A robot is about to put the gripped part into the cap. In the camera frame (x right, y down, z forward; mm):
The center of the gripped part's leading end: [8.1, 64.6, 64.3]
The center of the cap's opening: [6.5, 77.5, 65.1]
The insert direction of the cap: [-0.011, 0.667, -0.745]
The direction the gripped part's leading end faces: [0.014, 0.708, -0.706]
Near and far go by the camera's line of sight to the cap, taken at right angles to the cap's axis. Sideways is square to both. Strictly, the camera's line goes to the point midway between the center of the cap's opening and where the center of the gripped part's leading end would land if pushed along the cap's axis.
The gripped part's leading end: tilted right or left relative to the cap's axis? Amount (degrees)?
1 degree right
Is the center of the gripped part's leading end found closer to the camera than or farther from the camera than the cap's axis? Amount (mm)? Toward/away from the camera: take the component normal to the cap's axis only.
10.0 mm closer
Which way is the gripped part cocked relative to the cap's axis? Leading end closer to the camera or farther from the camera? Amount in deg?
3 degrees farther
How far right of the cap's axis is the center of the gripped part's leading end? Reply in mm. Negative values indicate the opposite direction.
2.2
